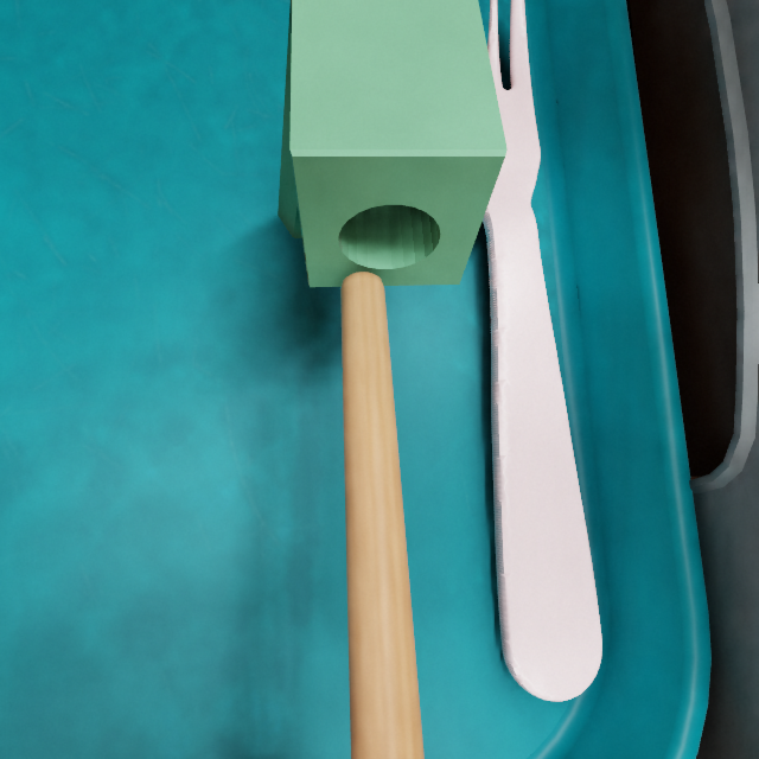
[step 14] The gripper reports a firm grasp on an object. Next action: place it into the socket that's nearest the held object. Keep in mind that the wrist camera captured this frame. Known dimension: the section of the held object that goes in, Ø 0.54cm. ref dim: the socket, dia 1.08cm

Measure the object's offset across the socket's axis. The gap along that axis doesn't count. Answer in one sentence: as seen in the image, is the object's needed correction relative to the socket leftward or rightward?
Its needed correction is rightward.
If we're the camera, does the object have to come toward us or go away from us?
toward us
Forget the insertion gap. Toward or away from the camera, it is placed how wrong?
Too far away from the camera
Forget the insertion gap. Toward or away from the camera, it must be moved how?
Toward the camera
